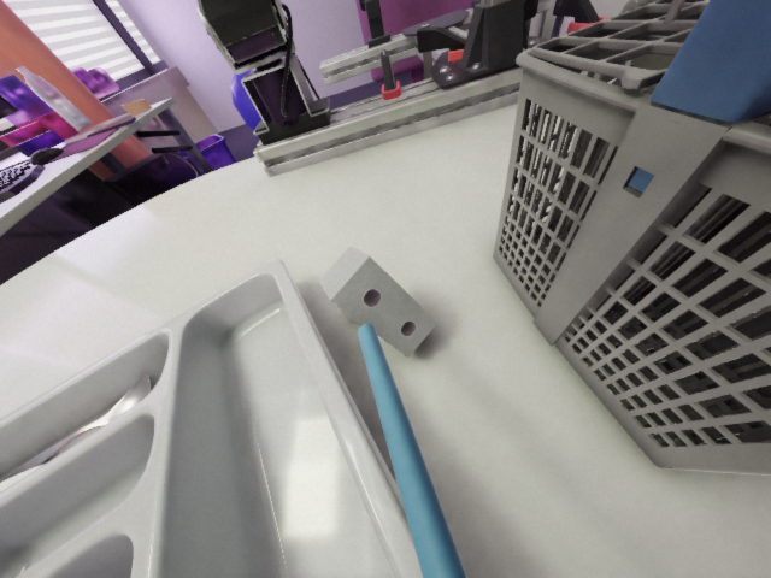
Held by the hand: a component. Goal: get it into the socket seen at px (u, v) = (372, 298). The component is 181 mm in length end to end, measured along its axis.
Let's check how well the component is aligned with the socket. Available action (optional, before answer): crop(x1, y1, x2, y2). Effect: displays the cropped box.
crop(300, 260, 430, 390)
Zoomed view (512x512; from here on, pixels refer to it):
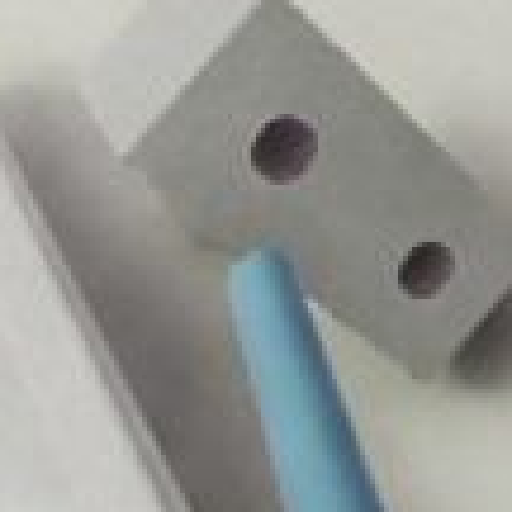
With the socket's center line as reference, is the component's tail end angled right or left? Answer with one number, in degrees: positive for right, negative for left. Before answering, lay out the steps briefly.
Leading end at (260, 275)
30 mm back along its center line: (321, 467)
If it were straight, that would be at (374, 430)
The difference has a component of 53.0 px left
At about 11.19 px/mm, that's 53.0 / 11.19 = 4.7 mm
Its tail end leans asin(4.7 / 30) = 9° that way, so its leading end points right
So: -9
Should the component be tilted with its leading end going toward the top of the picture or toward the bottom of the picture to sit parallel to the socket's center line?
Down
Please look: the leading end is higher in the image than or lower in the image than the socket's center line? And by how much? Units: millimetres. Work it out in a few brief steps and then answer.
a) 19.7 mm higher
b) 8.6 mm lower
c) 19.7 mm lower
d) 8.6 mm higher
Leading end at (260, 275), socket at (285, 150)
Gap along the axis ≈ 15.0 mm
Pushed straight in, it lands at (221, 223)
Its miss has a component of 62.5 px toward the bottom of the picture
Scale that way ≈ 7.24 px/mm
Offset = 62.5 / 7.24 = 8.6 mm
So: b
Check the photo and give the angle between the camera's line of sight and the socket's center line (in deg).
28°
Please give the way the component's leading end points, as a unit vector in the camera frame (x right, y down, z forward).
[-0.25, -0.39, 0.89]
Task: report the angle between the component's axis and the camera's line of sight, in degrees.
34°
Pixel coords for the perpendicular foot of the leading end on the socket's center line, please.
(331, 192)
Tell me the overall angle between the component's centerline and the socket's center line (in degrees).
10°
